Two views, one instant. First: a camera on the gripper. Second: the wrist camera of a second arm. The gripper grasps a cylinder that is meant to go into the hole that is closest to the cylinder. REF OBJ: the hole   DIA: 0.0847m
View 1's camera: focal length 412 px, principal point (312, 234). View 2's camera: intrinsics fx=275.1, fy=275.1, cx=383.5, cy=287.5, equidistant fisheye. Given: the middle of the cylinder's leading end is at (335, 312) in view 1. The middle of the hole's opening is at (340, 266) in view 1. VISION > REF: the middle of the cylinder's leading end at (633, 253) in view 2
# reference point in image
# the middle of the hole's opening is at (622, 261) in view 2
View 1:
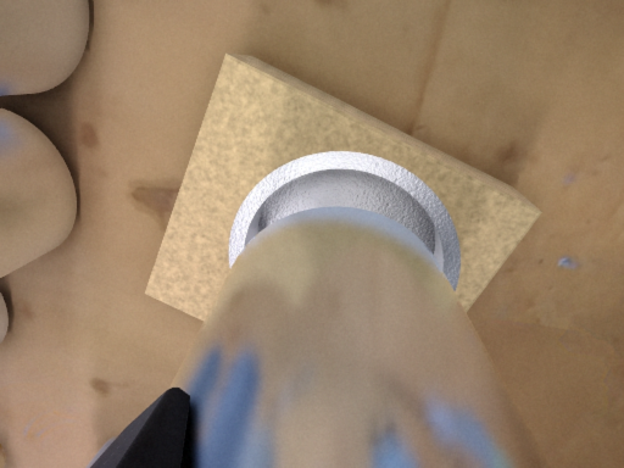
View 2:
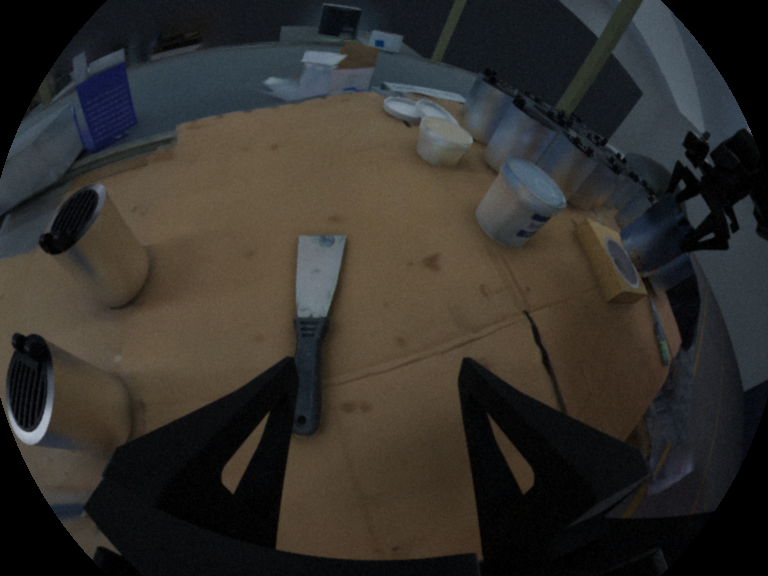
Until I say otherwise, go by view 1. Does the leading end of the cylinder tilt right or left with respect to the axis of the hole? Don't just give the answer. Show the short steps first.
Leading end at (335, 312)
50 mm back along its center line: (336, 417)
If it were straight, that would be at (319, 417)
The difference has a component of 16.8 px right
At about 3.86 px/mm, that's 16.8 / 3.86 = 4.4 mm
Its back end leans asin(4.4 / 50) = 5° that way, so its leading end points left
So: Left
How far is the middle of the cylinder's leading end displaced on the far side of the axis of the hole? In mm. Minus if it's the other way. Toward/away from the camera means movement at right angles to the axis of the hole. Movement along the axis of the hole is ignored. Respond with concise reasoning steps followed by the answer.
View 1: leading end at (335, 312), hole at (340, 266)
View 2: leading end at (633, 253), hole at (622, 261)
Let g be the gap along the axis, d the offset away from view 1's camera, and s the offset to the right in view 1
s ≈ 0.8 mm
In view 1 it looks 17.1 mm out along the axis: 0.45 g + 0.89 d = 17.1
In view 2 it looks 23.2 mm out along the axis: 0.95 g - 0.3 d - 0.01 s = 23.2
Solving: g = 26.3 mm, d = 5.9 mm
So: 5.9
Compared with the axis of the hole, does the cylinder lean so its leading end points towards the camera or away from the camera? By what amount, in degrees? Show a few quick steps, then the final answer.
If it were straight, the cylinder would be seen about 33° from end-on
It's seen about 32° from end-on
Its back end leans 33 - 32 = 1° towards the camera, so its leading end points away from the camera
So: 1° away
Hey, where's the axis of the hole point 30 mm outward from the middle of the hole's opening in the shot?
(334, 303)
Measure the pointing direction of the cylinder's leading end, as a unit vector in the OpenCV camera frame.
[0.05, -0.37, 0.93]
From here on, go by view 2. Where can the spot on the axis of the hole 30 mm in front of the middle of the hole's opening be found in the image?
(635, 251)
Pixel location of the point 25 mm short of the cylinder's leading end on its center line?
(645, 245)
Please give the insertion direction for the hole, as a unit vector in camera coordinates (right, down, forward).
[-0.25, 0.49, 0.83]
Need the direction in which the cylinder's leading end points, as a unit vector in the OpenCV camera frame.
[-0.30, 0.42, 0.86]
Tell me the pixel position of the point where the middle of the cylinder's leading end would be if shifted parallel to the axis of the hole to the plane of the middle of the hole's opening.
(622, 262)
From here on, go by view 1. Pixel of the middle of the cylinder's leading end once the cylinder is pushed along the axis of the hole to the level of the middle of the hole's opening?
(340, 279)
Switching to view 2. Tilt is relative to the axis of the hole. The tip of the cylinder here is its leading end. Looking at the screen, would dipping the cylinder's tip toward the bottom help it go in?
Yes
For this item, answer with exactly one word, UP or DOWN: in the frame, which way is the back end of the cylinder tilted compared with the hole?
DOWN
